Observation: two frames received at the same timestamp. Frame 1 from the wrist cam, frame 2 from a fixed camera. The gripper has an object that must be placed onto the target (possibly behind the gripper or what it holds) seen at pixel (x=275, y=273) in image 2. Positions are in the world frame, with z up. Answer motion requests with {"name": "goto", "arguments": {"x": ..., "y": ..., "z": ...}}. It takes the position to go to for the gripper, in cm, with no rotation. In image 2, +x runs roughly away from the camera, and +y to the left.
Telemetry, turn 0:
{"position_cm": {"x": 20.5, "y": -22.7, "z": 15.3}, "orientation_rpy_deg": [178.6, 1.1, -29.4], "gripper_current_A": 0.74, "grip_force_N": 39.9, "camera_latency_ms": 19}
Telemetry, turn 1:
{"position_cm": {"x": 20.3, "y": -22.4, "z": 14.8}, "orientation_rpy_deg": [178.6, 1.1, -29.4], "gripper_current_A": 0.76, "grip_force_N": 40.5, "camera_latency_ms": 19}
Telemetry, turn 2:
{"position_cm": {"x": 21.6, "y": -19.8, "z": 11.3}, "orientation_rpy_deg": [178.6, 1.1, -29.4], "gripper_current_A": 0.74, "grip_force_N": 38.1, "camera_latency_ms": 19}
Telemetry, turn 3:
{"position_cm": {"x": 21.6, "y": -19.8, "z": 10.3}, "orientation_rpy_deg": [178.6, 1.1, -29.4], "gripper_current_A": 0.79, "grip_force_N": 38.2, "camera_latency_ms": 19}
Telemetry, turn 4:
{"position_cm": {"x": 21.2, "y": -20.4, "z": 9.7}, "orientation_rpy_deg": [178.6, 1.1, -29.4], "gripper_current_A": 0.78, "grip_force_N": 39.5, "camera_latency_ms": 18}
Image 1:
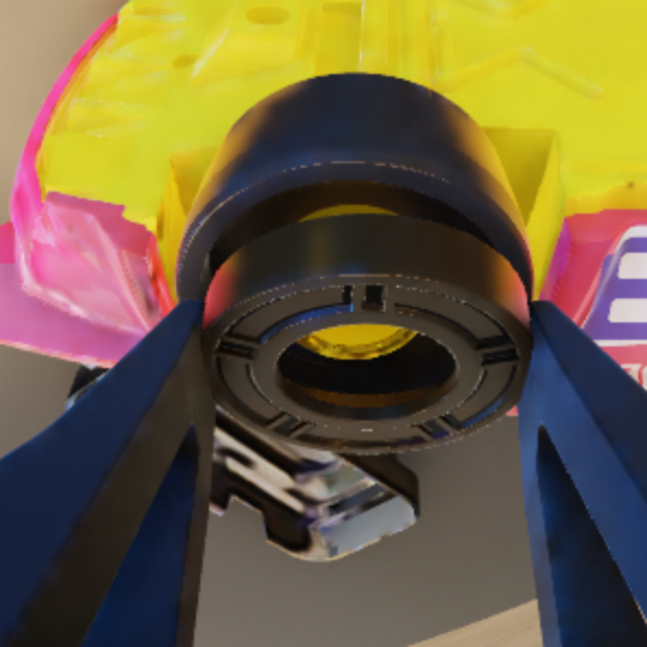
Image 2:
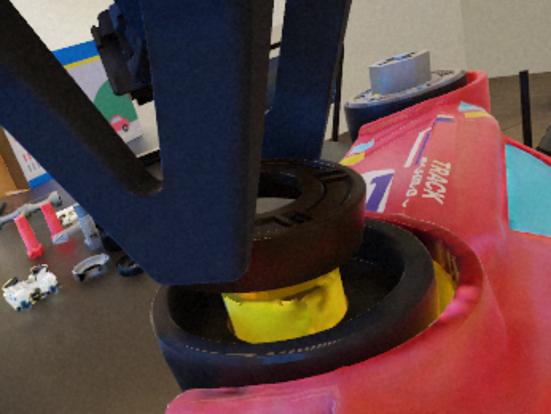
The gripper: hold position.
{"name": "goto", "arguments": {"x": 21.2, "y": -20.4, "z": 9.7}}

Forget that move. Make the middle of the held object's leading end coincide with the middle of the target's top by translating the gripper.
{"name": "goto", "arguments": {"x": 20.8, "y": -20.7, "z": 9.0}}

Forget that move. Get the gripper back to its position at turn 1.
{"name": "goto", "arguments": {"x": 20.3, "y": -22.4, "z": 14.8}}
